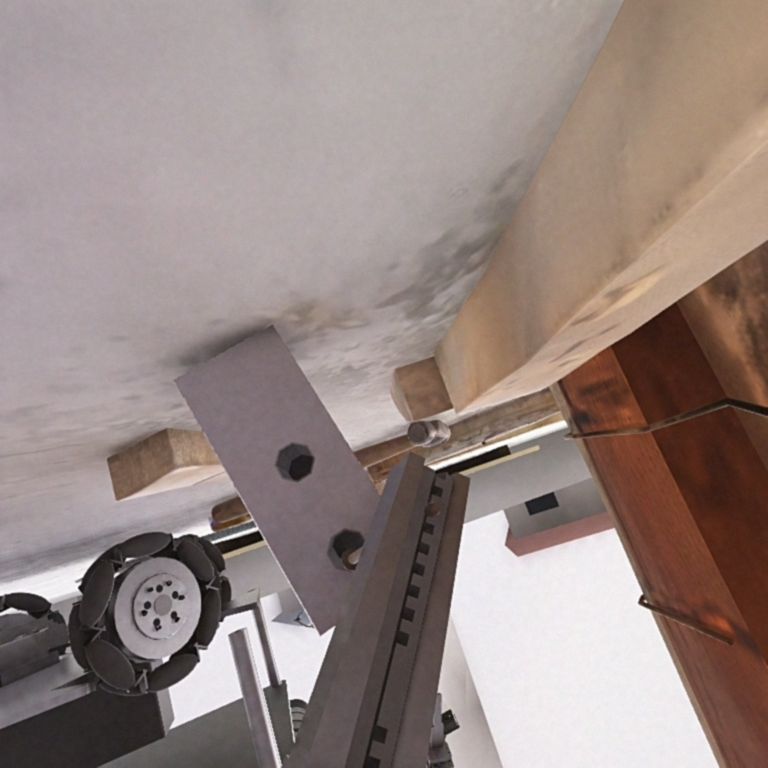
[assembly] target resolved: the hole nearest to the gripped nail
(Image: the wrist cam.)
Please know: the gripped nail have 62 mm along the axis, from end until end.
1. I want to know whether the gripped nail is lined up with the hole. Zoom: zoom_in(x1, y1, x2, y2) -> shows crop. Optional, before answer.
zoom_in(270, 500, 390, 620)
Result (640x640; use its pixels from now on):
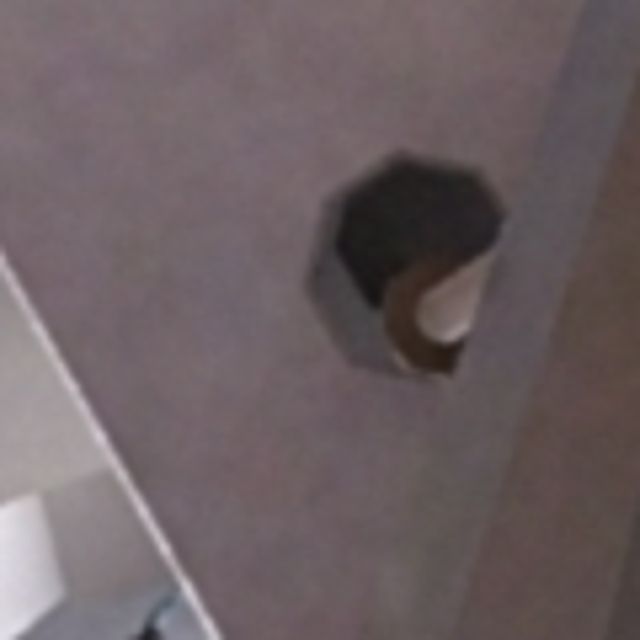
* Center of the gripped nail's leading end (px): [435, 318]
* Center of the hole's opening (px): [415, 265]
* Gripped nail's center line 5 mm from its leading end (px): [461, 302]
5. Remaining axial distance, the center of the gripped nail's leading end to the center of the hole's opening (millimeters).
Hard to tell from nearly end-on: roughly 1 to 18 mm. A look from the side would settle it.
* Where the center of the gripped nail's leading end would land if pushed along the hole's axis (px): [435, 312]
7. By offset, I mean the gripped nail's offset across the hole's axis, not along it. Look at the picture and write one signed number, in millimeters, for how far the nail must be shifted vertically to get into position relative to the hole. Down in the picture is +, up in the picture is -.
-2.5 mm
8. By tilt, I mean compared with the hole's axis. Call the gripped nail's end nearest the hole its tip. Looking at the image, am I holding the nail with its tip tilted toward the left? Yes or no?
Yes
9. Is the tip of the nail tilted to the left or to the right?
The tip is tilted to the left.
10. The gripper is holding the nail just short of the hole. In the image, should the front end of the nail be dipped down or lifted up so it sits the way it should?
up
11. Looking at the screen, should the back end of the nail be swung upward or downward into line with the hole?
downward
